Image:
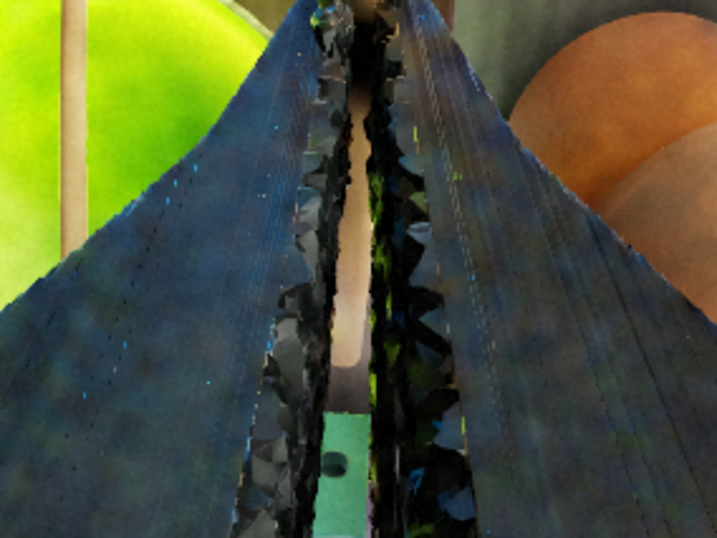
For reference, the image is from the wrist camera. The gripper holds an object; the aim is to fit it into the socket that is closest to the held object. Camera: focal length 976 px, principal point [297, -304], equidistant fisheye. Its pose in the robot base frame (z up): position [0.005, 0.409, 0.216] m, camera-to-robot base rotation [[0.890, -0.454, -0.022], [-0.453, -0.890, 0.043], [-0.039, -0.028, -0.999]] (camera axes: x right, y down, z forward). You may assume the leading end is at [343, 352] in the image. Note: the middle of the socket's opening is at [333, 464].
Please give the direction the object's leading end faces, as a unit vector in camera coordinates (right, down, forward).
[0.02, 0.83, 0.56]
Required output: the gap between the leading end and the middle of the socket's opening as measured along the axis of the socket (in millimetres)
79 mm
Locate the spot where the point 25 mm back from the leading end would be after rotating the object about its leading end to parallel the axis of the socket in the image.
[350, 292]
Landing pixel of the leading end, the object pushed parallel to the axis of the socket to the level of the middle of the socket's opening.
[329, 474]
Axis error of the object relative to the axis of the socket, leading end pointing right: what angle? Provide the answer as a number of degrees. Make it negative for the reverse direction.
+0.7
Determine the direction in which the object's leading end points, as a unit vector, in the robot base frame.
[-0.37, -0.72, -0.58]
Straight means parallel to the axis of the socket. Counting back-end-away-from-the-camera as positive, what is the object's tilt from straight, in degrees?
-8.1 degrees
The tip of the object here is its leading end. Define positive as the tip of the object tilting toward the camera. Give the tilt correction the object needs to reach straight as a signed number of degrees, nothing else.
8.1
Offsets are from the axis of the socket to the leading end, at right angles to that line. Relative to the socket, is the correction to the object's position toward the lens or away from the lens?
Away from the lens
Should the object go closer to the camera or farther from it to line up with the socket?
Farther
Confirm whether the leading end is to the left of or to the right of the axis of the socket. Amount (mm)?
left, 1 mm
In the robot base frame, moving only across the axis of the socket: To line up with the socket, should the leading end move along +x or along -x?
+x
